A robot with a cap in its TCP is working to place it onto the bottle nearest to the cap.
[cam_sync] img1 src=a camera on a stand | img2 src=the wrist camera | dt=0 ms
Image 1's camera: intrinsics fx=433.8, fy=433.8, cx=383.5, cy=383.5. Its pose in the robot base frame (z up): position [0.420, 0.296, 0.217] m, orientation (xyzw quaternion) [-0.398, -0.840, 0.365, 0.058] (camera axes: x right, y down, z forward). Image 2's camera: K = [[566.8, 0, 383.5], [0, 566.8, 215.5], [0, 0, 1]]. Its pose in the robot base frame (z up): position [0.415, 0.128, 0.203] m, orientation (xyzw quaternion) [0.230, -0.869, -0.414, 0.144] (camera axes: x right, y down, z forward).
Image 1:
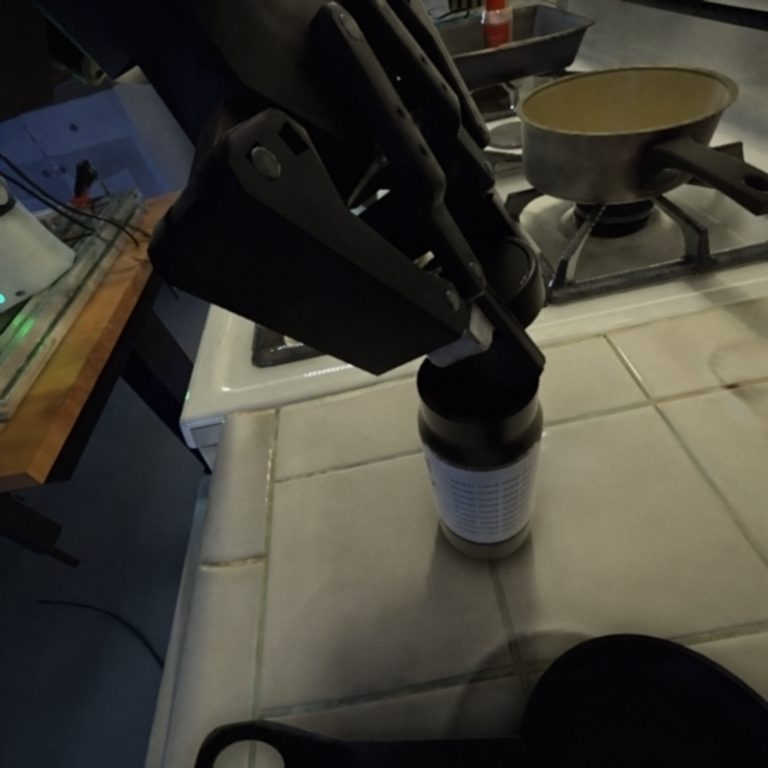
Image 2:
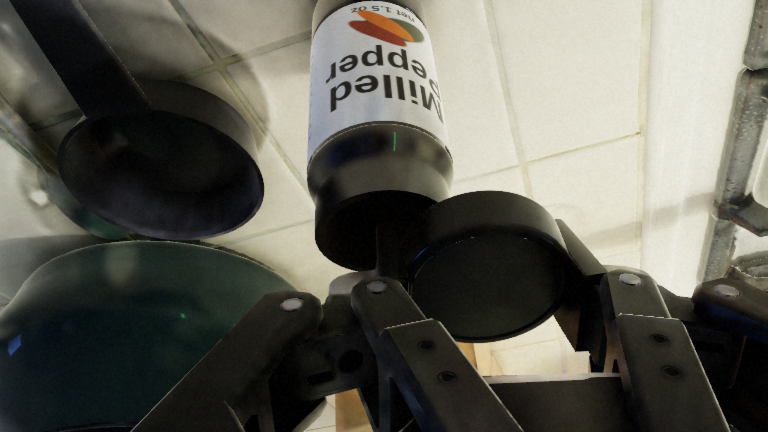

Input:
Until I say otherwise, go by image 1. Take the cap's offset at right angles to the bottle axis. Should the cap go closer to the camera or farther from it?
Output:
Closer

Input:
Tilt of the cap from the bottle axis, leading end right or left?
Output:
right
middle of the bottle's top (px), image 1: (476, 375)
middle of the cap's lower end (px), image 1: (478, 307)
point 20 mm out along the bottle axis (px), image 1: (473, 330)
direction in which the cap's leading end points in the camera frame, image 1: [0.39, 0.63, 0.67]
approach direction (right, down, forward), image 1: [0.19, 0.66, 0.73]
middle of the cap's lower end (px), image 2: (478, 253)
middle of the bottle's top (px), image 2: (384, 235)
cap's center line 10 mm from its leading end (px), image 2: (484, 280)
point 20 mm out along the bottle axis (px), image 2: (389, 297)
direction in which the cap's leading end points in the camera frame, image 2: [-0.03, -0.64, 0.77]
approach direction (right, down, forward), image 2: [-0.06, -0.79, 0.62]
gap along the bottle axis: 8.1 mm
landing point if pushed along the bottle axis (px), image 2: (473, 230)
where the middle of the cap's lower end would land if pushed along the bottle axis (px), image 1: (479, 324)

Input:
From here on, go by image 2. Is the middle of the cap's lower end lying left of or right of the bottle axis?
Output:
right

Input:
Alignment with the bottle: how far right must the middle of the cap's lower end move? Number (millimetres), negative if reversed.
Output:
-25.0

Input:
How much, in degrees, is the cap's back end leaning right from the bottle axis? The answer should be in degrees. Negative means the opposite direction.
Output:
0
